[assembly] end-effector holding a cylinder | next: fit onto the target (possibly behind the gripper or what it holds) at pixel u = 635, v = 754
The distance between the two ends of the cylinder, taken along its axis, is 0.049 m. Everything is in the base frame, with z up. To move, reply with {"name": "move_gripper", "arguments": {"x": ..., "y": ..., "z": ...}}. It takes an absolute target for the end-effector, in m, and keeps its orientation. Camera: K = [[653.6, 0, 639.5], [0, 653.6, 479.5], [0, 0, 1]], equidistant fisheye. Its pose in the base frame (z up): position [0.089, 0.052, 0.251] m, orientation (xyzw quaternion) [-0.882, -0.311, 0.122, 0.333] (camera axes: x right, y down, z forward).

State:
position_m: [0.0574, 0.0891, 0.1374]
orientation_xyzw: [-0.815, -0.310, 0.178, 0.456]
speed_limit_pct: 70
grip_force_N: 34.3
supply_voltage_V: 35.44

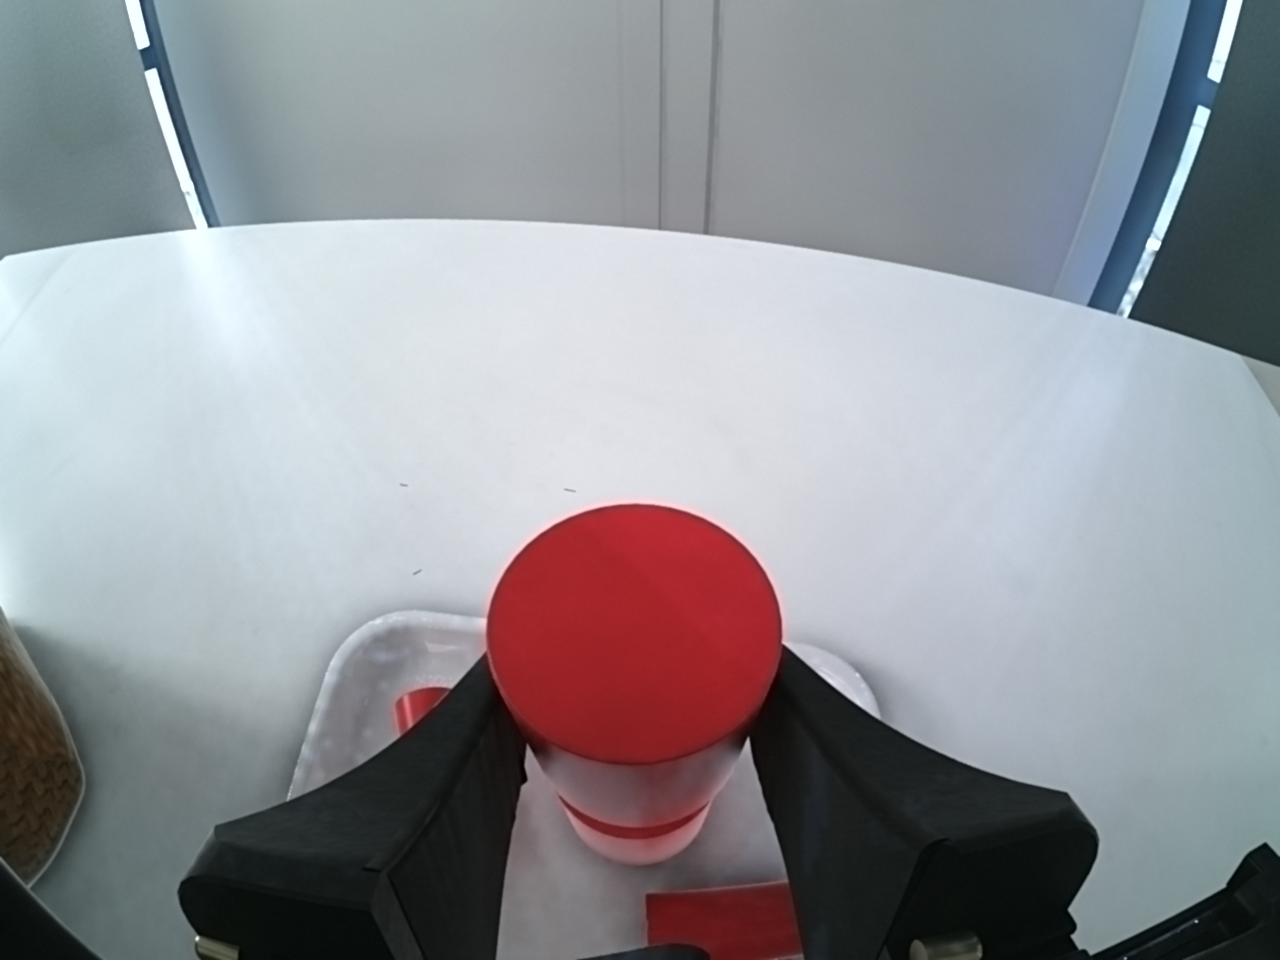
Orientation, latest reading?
[-0.815, -0.310, 0.178, 0.456]
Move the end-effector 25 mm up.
{"name": "move_gripper", "arguments": {"x": 0.0574, "y": 0.0891, "z": 0.1624}}
